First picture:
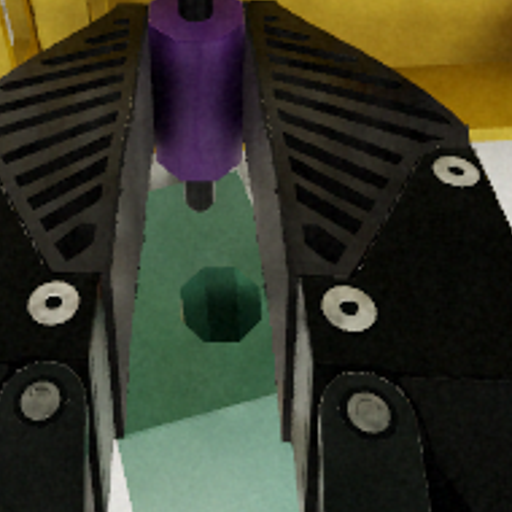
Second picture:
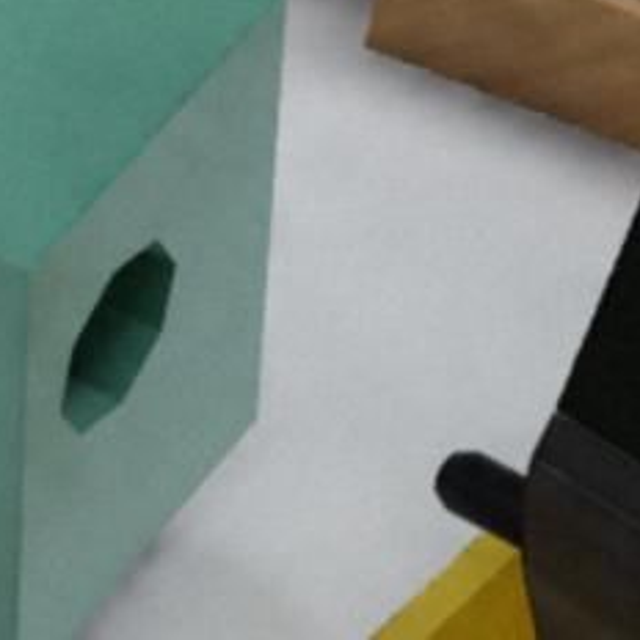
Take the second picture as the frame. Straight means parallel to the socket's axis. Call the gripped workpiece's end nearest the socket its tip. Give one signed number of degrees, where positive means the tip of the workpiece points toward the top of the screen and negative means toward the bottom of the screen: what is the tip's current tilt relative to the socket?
2

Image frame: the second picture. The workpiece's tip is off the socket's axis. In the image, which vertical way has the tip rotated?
Up

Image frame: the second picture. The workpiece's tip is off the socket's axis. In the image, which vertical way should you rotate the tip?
Down

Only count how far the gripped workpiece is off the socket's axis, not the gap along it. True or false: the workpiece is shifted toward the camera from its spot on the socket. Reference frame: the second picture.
False

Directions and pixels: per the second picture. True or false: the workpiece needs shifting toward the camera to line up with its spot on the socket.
True

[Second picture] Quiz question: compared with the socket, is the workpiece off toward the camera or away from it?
Away from it

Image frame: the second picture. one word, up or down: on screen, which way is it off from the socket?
up

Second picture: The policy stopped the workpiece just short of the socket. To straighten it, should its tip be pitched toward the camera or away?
Its tip should be pitched toward the camera.
